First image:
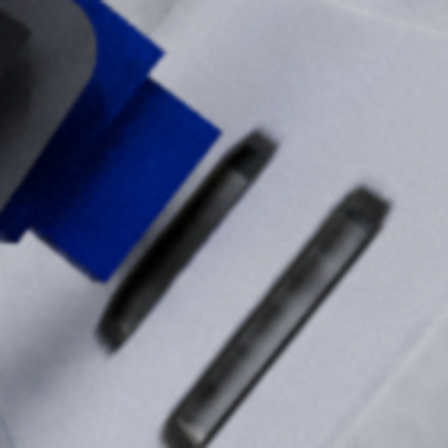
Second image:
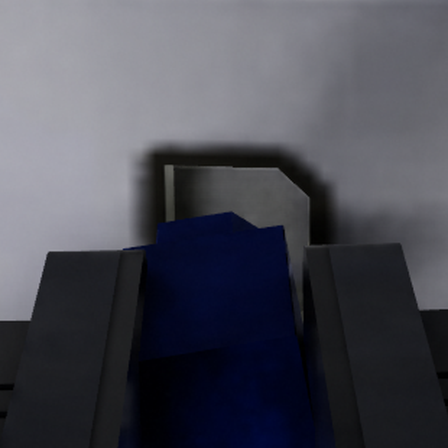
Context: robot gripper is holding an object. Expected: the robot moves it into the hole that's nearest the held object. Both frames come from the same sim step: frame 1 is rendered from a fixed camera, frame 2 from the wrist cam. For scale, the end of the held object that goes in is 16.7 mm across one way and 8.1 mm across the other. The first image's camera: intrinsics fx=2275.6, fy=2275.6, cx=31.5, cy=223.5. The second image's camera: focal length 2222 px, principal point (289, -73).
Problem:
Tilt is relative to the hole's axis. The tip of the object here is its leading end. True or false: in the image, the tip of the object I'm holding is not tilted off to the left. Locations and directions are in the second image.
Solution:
False
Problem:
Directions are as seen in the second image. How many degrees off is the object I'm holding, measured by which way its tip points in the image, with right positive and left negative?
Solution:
-4°
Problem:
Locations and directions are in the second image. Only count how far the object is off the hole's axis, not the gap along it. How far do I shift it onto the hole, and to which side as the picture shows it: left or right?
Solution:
1 mm to the right
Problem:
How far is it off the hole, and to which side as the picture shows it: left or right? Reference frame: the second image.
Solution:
1 mm to the left
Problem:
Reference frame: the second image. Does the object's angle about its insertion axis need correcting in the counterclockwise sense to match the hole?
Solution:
No.
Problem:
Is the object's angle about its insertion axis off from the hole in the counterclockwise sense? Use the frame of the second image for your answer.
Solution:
Yes.
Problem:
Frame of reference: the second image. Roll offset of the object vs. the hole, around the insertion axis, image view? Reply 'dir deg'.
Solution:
ccw 9
